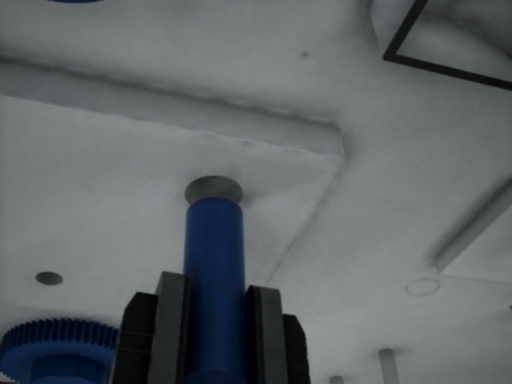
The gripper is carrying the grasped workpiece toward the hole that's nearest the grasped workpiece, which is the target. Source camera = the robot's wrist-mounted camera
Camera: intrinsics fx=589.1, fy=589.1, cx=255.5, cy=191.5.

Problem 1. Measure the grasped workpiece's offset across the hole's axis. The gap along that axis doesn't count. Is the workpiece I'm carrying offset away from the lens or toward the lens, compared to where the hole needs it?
It's offset toward the lens.

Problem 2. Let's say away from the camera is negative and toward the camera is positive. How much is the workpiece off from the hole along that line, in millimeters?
+1.8 mm

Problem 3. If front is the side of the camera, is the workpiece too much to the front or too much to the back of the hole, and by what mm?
Too much to the front, 1.8 mm.

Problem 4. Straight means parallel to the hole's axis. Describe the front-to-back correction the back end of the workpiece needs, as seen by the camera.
Leaning away from the camera

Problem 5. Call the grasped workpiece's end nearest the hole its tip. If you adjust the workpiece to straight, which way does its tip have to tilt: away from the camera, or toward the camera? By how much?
Toward the camera, 4 degrees

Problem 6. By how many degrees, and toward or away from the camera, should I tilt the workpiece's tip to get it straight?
4 degrees, toward the camera.
